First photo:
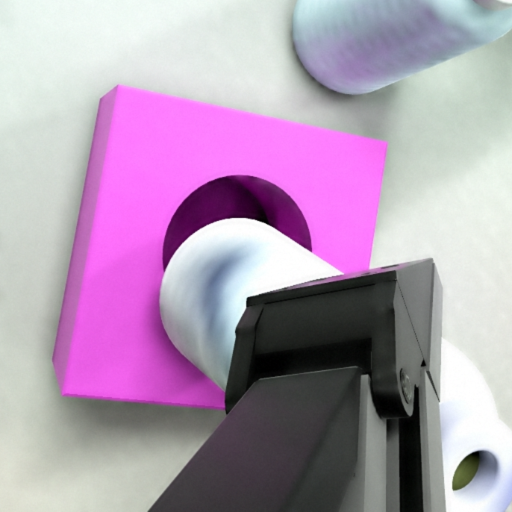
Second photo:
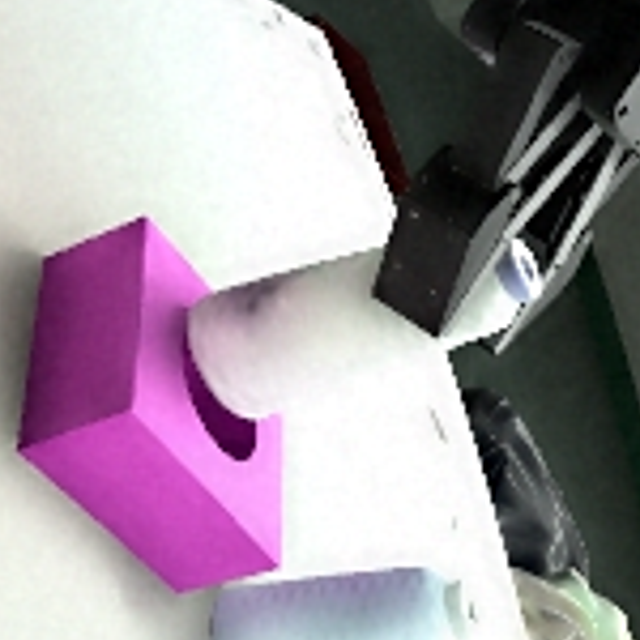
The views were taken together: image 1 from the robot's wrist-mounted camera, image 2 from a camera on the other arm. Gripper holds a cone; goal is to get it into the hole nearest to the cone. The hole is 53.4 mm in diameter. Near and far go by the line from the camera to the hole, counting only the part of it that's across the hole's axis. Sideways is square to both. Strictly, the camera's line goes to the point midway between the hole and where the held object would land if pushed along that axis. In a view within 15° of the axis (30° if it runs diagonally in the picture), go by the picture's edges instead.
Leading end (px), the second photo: (228, 358)
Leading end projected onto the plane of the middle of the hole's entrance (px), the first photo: (221, 286)
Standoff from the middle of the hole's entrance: 9.7 mm
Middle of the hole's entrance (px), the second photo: (221, 393)
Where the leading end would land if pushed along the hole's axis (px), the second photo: (204, 366)
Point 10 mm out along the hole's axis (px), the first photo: (249, 257)
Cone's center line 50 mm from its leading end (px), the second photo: (349, 317)
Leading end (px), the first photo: (230, 291)
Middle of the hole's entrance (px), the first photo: (239, 253)
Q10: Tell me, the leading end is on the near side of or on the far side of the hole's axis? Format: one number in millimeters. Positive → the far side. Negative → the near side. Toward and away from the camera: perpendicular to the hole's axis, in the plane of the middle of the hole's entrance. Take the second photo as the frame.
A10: -4.7
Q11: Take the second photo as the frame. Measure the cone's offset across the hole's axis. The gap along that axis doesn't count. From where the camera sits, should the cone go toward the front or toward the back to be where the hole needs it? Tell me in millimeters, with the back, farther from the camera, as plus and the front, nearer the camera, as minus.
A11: +4.7 mm
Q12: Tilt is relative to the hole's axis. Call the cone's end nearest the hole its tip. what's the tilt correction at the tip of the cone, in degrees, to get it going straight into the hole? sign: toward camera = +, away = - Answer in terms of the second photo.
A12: +8°
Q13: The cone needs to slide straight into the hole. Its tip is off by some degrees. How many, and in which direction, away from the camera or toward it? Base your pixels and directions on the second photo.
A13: 8 degrees, away from the camera.
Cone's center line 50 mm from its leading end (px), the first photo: (301, 345)
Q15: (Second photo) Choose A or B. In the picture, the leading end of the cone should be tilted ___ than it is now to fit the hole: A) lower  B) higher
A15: B
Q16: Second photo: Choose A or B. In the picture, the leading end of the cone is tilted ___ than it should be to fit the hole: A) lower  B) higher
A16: A
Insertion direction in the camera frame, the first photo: [-0.29, 0.03, 0.96]
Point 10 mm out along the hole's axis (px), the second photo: (245, 386)
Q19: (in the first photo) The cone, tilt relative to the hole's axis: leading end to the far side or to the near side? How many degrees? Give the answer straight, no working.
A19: Near side, 6°
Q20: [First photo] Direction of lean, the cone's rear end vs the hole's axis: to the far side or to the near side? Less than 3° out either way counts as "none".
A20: Far side
